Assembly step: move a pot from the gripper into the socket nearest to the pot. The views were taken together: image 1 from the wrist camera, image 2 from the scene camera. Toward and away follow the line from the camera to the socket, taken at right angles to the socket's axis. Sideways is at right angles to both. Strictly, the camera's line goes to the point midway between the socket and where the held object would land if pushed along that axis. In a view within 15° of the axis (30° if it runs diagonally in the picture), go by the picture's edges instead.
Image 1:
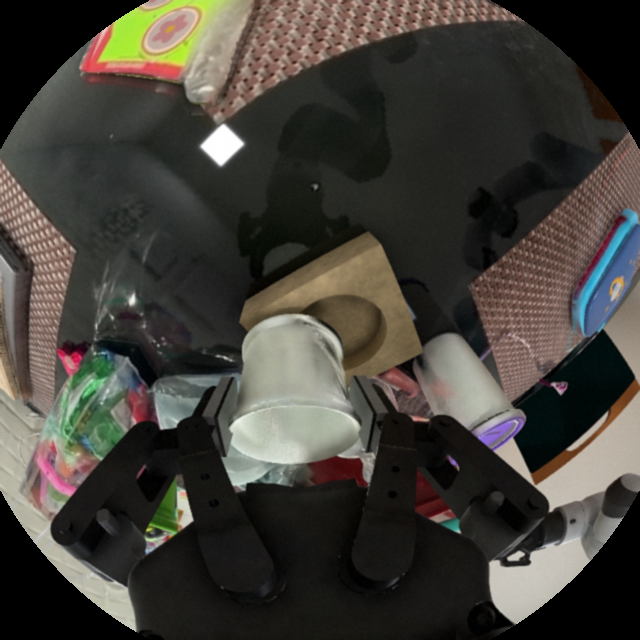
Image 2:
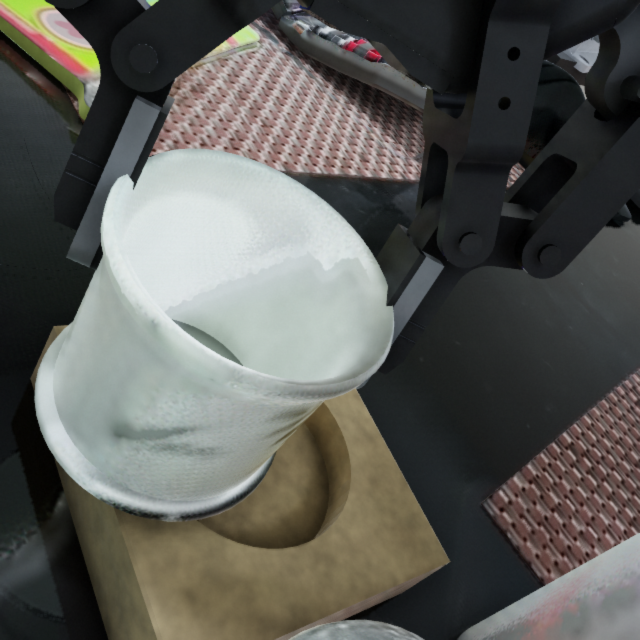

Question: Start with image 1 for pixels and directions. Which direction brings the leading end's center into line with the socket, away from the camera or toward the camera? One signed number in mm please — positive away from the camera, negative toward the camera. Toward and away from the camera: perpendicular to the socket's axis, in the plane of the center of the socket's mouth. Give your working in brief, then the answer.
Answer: Image 1: leading end at [293, 353], socket at [338, 338]
Image 2: leading end at [163, 407], socket at [255, 440]
Let g be the gap along the axis, d the offset away from image 1's camera, and s the offset to the right in image 1
s ≈ -30.7 mm
In image 1 it looks 2.7 mm out along the axis: 0.65 g + 0.75 d + 0.11 s = 2.7
In image 2 it looks -9.7 mm out along the axis: 0.66 g - 0.61 d + 0.43 s = -9.7
Solving: g = 7.1 mm, d = 1.9 mm
So: -1.9

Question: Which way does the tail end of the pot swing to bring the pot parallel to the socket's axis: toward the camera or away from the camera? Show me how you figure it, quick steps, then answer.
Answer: Leading end at [293, 353]
50 mm back along its center line: [294, 422]
If it were straight, that would be at [295, 420]
The difference has a component of 1.7 px away from the camera
At about 1.06 px/mm, that's 1.7 / 1.06 = 1.6 mm
Its tail end leans asin(1.6 / 50) = 2° that way, so its leading end points toward the camera
So: Toward

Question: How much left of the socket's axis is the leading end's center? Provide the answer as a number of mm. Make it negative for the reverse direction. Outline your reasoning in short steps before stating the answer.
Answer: Leading end at [293, 353], socket at [338, 338]
Gap along the axis ≈ 7.1 mm
Pushed straight in, it lands at [292, 346]
Its miss has a component of 46.7 px left
Scale that way ≈ 1.52 px/mm
Offset = 46.7 / 1.52 = 30.7 mm
So: 30.7
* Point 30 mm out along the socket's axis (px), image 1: [346, 371]
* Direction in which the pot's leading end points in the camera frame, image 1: [-0.08, -0.60, 0.80]
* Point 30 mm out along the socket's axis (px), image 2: [306, 383]
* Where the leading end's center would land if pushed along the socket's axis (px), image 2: [153, 422]

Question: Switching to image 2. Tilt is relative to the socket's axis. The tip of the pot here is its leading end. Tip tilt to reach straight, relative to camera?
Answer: 2° toward the camera.

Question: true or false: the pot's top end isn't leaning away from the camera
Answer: true
